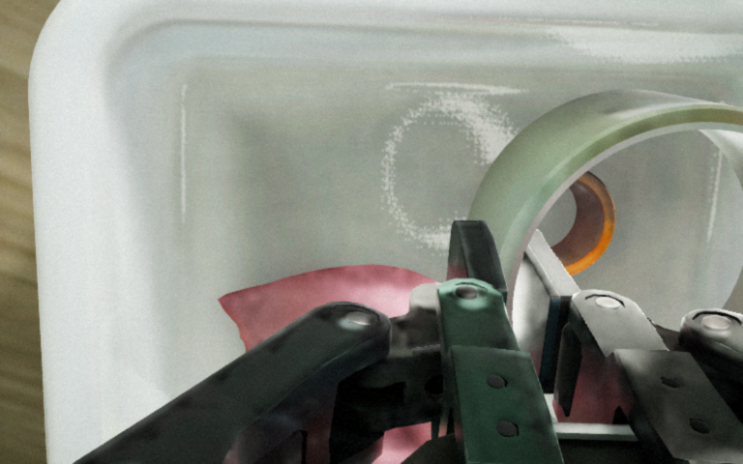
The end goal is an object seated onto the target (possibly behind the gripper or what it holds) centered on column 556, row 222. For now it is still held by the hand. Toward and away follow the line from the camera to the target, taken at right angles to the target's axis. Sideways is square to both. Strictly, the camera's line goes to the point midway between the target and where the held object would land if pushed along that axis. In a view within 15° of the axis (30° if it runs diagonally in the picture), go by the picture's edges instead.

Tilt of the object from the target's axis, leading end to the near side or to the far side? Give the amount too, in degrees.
4° to the far side
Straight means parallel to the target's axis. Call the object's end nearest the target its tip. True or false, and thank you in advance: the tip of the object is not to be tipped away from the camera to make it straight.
True
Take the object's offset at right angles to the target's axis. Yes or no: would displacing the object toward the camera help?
No
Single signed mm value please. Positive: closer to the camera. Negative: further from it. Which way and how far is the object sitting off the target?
12.2
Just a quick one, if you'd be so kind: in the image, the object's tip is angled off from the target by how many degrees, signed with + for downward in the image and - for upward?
-7°
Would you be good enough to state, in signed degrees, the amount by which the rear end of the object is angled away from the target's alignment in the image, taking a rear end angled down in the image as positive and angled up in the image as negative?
+7°
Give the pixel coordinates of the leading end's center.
[613, 246]
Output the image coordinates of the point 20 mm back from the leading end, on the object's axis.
[640, 269]
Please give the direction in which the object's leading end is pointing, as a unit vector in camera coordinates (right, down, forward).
[-0.01, -0.26, 0.96]
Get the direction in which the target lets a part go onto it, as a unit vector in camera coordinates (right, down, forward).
[-0.12, -0.19, 0.97]
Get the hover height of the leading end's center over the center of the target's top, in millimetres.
70.1
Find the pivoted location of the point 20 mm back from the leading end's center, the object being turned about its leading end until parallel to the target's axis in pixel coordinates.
[649, 263]
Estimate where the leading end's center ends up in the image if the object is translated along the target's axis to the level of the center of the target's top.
[529, 207]
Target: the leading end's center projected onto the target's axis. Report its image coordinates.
[649, 265]
